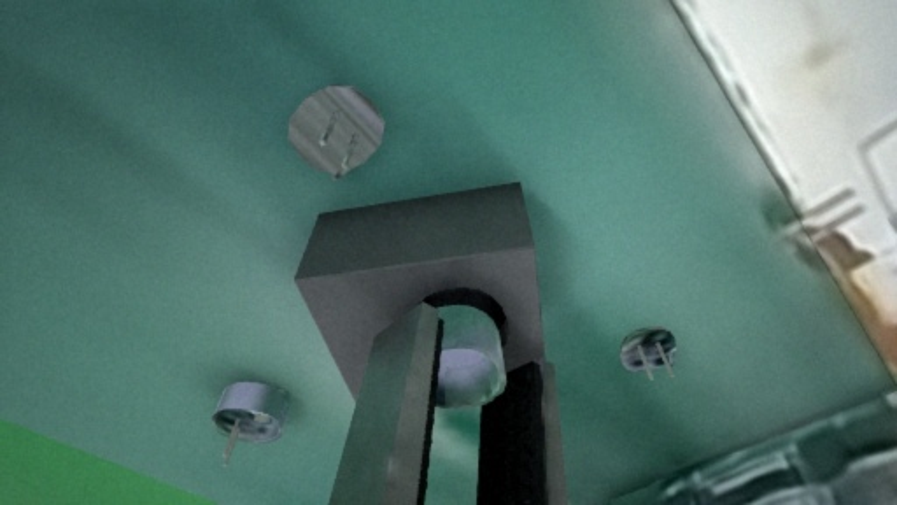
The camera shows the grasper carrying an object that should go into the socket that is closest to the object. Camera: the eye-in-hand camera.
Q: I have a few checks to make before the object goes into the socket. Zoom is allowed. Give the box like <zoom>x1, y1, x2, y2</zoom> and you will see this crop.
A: <zoom>340, 200, 560, 420</zoom>
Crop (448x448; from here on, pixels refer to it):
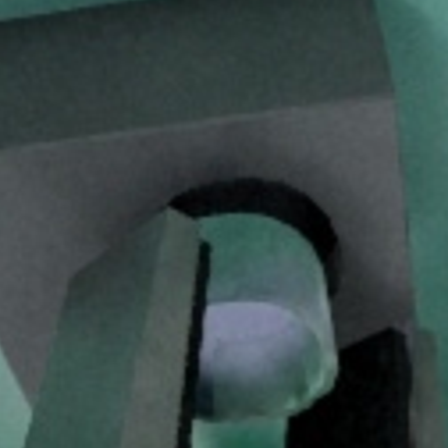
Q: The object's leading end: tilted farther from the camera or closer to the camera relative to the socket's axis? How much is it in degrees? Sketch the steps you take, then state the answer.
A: If it were straight, the object would be seen about 48° from end-on
It's seen about 51° from end-on
Its back end leans 51 - 48 = 3° farther from the camera, so its leading end points closer to the camera
Final answer: 3° closer
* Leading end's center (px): [235, 279]
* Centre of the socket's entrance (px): [246, 260]
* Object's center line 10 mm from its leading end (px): [239, 344]
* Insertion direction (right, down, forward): [0.00, -0.61, 0.79]
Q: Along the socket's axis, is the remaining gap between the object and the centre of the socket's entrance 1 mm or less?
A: No
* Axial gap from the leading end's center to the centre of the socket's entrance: 4.1 mm
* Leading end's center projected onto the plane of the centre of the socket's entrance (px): [234, 256]
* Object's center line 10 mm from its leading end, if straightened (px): [235, 341]
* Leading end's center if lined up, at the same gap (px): [247, 283]
